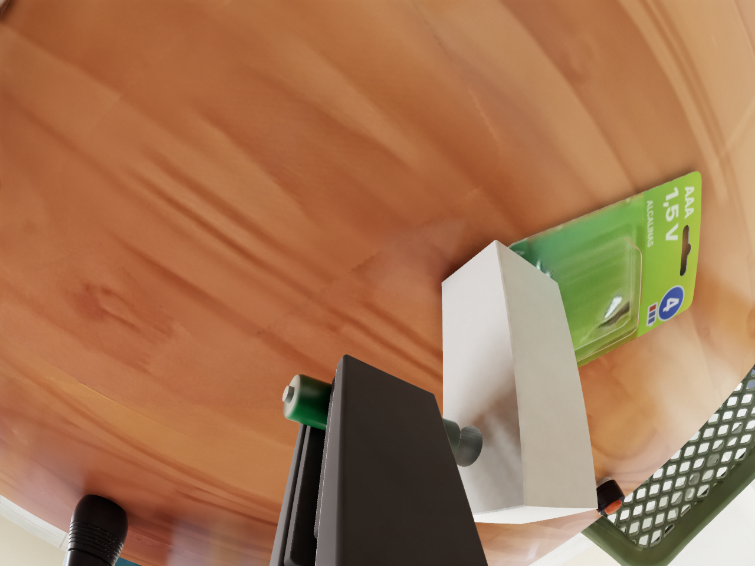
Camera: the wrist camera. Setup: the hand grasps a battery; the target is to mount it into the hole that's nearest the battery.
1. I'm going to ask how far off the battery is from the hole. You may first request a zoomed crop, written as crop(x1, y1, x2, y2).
crop(420, 380, 520, 480)
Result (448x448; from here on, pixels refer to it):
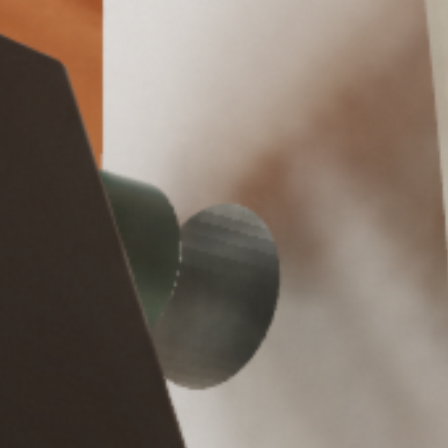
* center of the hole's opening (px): (209, 296)
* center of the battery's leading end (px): (127, 268)
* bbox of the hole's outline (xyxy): [144, 203, 280, 389]
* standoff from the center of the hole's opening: 6.2 mm
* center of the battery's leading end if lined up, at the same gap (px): (133, 277)
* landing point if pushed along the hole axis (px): (202, 287)
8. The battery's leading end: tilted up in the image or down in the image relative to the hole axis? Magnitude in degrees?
up, 1°
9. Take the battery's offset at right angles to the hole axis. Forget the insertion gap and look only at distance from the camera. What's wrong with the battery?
Too far from the camera.
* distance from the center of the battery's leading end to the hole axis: 0.9 mm
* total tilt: 2°
